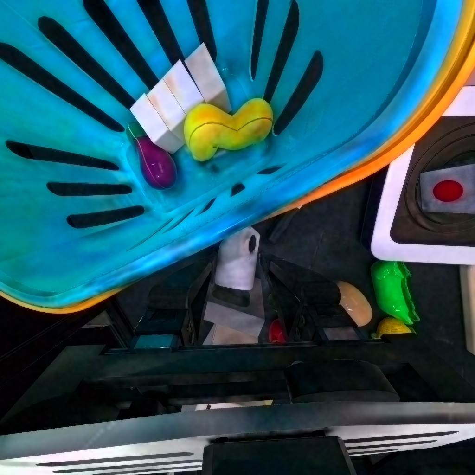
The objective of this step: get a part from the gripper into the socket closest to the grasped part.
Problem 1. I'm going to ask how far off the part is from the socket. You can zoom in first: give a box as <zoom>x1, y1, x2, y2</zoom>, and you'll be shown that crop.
<zoom>150, 190, 290, 330</zoom>
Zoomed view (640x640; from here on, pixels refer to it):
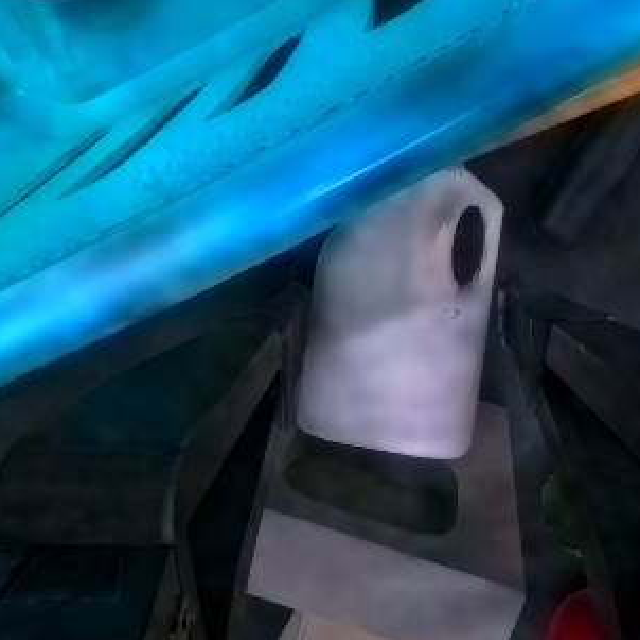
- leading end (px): [384, 429]
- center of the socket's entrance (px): [372, 473]
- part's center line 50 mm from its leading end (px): [412, 223]
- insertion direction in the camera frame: [-0.28, 0.93, 0.25]
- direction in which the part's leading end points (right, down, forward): [-0.13, 0.99, 0.04]
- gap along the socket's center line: 12.6 mm
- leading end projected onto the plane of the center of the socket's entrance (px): [371, 472]

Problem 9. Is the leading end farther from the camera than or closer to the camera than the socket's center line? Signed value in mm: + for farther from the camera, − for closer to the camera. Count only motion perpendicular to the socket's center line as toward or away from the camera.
-0.1

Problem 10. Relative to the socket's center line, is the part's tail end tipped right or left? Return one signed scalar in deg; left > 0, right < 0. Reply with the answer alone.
10

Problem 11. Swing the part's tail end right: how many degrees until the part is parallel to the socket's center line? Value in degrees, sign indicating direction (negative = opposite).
10

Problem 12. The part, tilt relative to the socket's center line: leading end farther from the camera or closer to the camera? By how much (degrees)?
closer, 12°
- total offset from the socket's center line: 0.4 mm
